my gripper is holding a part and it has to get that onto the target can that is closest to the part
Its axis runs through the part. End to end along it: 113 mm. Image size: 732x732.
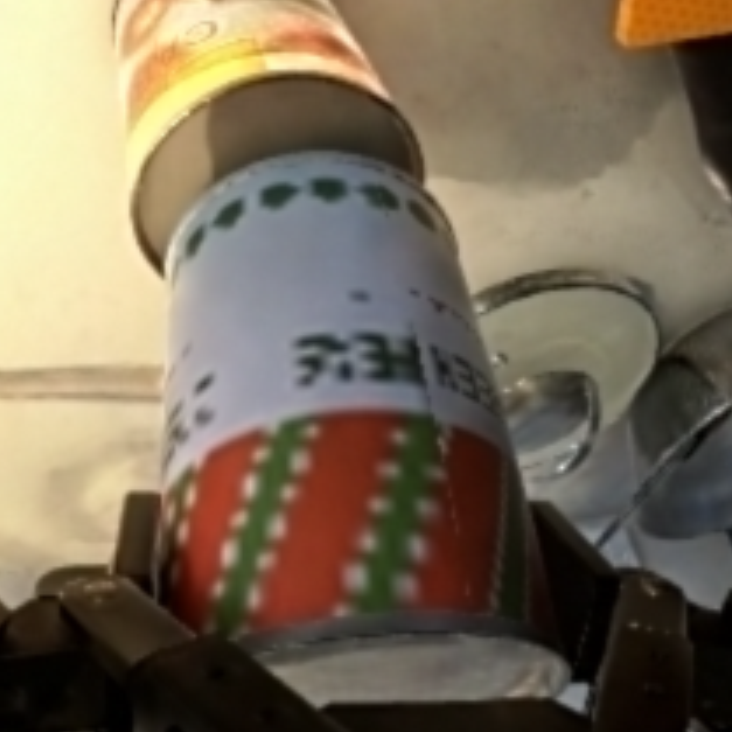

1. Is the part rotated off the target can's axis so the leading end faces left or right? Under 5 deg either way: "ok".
right
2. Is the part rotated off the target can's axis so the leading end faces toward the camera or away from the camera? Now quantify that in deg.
away, 3 deg
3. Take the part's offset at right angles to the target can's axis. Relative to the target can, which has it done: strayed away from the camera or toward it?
away
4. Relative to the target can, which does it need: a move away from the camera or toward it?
toward
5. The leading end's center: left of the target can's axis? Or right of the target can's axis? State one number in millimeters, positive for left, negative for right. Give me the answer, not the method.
-2
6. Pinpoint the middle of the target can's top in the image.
(282, 206)
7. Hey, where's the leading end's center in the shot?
(313, 273)
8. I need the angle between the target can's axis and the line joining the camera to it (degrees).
40 deg
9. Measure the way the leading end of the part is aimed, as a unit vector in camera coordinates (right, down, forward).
[0.00, -0.80, 0.60]
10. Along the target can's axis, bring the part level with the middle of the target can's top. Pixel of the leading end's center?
(305, 249)
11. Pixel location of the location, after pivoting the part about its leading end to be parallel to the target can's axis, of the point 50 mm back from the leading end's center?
(362, 429)
